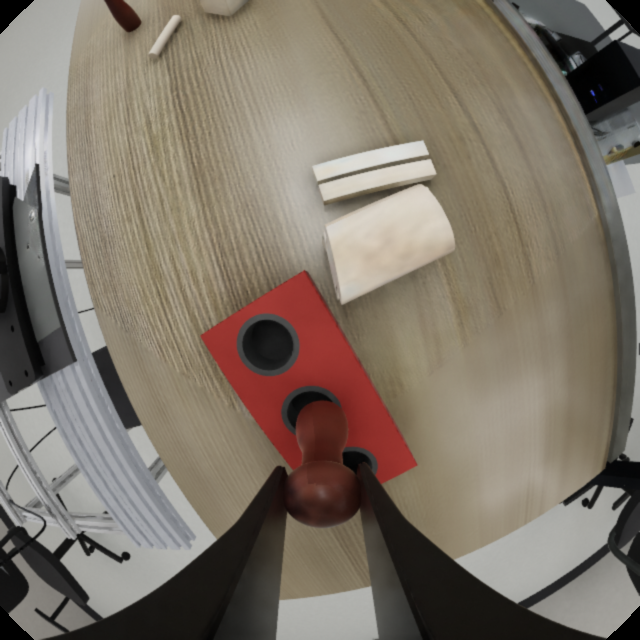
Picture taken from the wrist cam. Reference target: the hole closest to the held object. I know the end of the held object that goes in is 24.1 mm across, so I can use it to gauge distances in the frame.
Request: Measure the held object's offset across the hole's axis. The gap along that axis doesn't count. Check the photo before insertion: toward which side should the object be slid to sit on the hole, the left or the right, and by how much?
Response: The left, 5 mm

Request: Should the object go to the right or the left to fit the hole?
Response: It should go to the left.

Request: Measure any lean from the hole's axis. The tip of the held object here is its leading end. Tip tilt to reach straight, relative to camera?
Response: 6° away from the camera.

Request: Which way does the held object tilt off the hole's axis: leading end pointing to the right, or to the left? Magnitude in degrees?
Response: 0°

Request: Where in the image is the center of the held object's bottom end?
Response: (322,420)

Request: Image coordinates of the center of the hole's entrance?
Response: (311,413)

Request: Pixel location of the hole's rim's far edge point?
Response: (311,434)

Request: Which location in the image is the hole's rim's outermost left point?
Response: (287,412)

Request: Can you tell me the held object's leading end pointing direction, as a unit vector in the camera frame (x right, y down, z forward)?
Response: [0.01, -0.24, 0.97]

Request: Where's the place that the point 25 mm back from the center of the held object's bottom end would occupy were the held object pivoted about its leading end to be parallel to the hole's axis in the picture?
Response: (321,448)

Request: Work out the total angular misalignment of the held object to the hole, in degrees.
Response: 6
